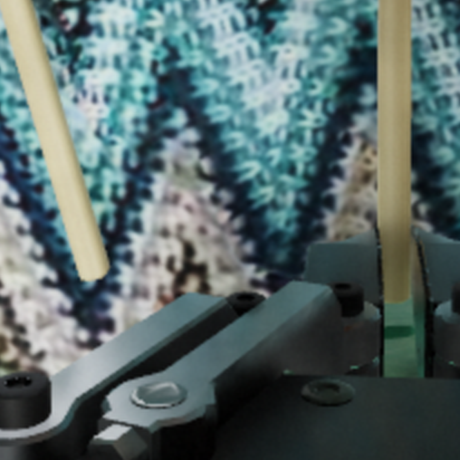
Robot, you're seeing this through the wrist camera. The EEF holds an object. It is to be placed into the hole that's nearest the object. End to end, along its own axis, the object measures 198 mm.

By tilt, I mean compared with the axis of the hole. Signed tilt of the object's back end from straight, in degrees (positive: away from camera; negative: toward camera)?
+3°
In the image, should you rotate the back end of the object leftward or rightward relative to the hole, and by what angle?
Leftward, 5°
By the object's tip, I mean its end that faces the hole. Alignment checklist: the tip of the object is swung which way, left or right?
left
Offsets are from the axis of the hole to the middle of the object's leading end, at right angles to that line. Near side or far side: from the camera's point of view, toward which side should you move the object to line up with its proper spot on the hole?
Near side
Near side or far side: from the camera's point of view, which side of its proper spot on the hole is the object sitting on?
Far side
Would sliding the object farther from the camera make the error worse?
Yes
